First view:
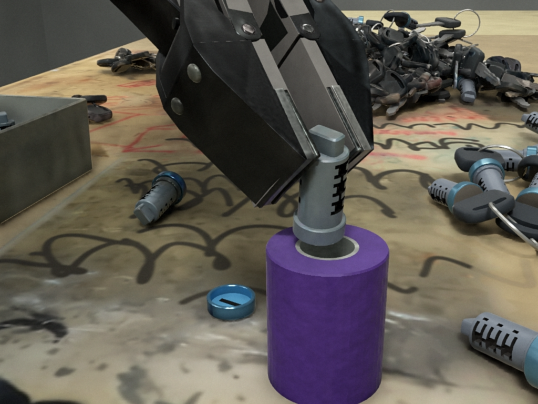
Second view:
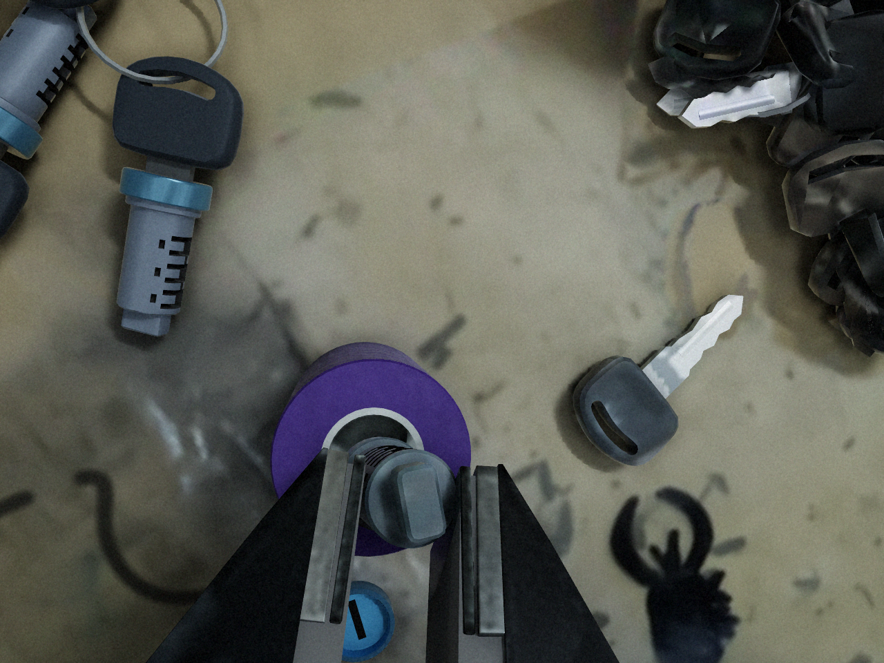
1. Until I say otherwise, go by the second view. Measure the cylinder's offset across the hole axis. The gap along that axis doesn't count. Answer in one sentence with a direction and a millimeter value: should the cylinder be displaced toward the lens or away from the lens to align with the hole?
It should be displaced 2.8 mm toward the lens.

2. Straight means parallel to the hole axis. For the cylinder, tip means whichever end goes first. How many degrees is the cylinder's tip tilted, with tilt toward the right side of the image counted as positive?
-9°

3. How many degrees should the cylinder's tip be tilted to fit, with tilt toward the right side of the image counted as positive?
9°

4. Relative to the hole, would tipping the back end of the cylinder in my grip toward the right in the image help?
No

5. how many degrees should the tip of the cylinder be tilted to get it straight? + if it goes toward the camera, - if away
+9°

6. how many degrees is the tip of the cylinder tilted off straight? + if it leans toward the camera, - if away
-9°

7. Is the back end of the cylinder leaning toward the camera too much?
Yes
